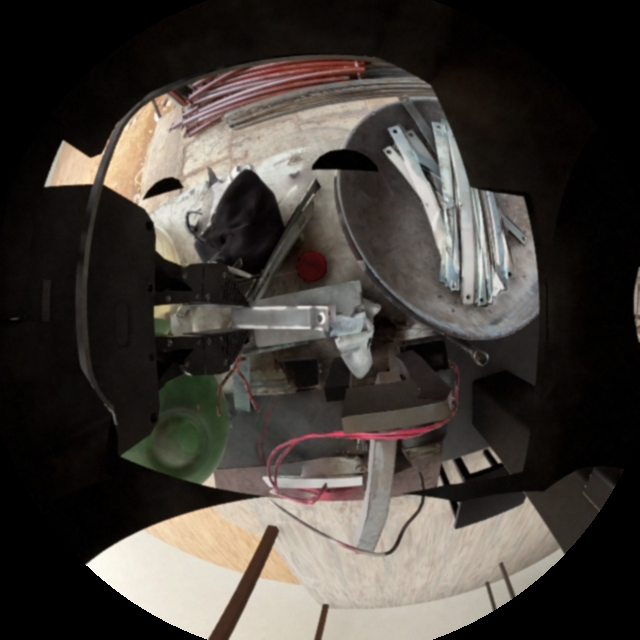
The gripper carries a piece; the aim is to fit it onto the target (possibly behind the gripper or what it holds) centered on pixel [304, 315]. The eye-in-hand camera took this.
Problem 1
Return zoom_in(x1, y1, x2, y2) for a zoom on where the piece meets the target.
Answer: zoom_in(180, 160, 410, 390)
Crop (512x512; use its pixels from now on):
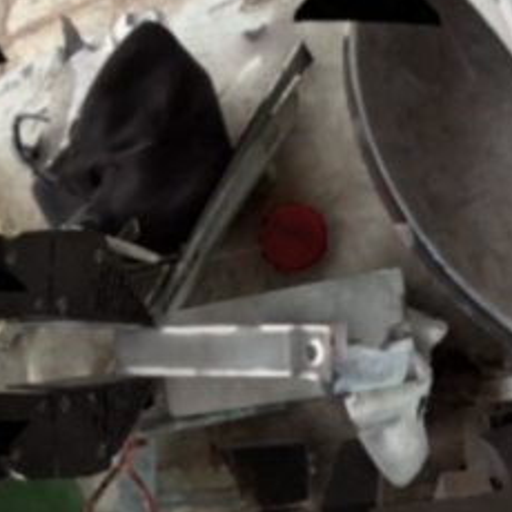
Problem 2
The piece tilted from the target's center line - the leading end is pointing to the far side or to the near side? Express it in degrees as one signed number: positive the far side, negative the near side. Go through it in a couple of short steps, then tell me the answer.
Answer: If it were straight, the piece would be seen about 17° from end-on
It's seen about 9° from end-on
Its back end leans 17 - 9 = 8° to the near side, so its leading end points to the far side
Answer: 8
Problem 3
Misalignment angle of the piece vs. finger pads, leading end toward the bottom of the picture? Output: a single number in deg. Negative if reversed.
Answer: -4
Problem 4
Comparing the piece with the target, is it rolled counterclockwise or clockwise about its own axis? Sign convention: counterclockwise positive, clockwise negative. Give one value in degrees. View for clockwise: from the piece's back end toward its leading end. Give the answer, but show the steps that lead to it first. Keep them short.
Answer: Across its leading end, its midline runs from (246, 322) to (247, 361)
Matched to the target, that would run from (243, 322) to (250, 360)
So it's rolled about 9° clockwise
Answer: -9
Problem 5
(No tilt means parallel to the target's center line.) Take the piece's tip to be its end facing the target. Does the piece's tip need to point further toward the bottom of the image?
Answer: Yes
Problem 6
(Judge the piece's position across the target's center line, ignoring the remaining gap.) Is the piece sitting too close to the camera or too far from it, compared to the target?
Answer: Too far
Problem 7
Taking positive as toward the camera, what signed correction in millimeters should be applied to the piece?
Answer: +11.8 mm
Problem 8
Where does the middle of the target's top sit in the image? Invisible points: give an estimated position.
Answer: (278, 346)
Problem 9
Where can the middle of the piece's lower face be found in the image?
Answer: (247, 341)
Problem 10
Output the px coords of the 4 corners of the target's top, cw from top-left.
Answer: (152, 316), (400, 266), (420, 381), (171, 418)
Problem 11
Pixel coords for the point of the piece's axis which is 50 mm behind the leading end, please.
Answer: (227, 350)
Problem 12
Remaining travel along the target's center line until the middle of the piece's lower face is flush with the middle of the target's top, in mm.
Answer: Unclear when looking along the axis: roughly 3 to 29 mm. A side view would help.
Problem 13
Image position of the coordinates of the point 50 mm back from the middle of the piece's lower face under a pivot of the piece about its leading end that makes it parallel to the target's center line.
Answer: (208, 349)
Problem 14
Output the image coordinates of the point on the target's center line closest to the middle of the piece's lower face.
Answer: (273, 348)
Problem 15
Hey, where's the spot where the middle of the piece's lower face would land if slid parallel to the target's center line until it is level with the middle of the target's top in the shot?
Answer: (252, 340)
